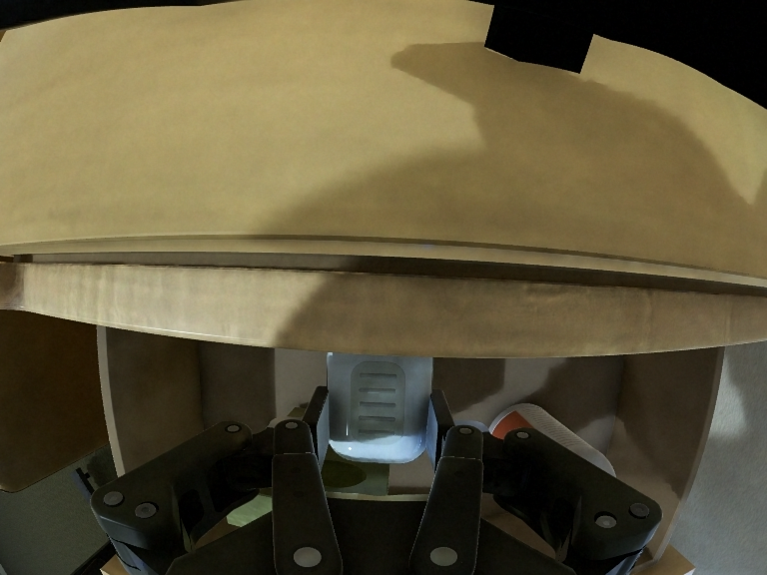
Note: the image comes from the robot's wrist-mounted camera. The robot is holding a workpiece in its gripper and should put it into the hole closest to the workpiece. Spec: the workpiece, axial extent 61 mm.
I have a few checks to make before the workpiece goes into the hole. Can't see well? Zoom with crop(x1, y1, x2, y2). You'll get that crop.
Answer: crop(290, 245, 620, 575)
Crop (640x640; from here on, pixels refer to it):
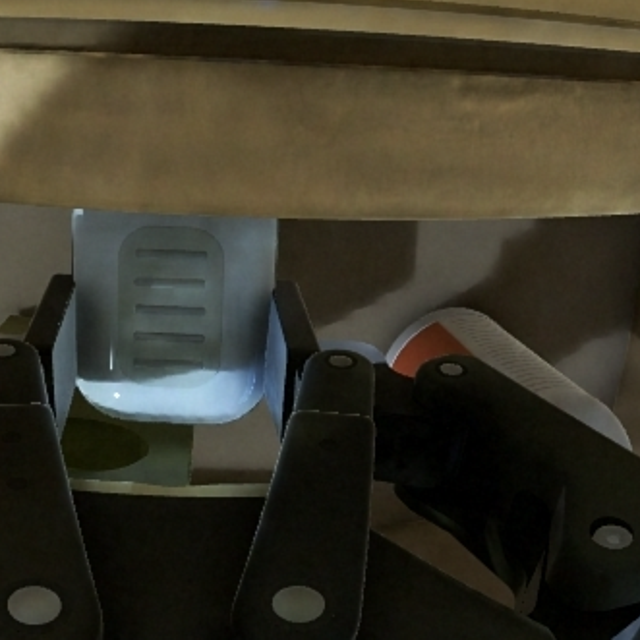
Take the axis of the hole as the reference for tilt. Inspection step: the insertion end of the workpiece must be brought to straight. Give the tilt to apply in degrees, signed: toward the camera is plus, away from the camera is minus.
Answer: -4°
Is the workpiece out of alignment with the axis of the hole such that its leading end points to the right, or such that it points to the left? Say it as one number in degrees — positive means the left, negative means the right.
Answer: -1
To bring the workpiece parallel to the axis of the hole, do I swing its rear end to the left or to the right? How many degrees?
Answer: 1° right
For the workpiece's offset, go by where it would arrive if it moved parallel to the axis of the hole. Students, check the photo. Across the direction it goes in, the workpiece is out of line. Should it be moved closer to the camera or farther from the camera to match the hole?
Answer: Closer
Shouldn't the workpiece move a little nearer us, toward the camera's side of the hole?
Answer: Yes
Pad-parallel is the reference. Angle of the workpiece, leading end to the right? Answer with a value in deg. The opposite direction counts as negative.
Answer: 0
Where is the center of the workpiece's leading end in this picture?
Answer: (169, 420)
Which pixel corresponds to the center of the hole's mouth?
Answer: (45, 438)
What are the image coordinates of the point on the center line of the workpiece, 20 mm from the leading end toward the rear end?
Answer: (171, 342)
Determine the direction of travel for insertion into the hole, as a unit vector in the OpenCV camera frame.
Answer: [-0.05, 1.00, -0.01]
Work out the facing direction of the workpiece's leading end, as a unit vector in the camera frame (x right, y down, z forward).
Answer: [-0.03, 1.00, -0.08]
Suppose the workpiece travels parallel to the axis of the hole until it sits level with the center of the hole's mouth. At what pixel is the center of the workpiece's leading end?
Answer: (168, 433)
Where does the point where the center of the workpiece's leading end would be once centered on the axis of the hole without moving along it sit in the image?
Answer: (44, 424)
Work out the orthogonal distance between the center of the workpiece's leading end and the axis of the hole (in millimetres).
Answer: 28.9
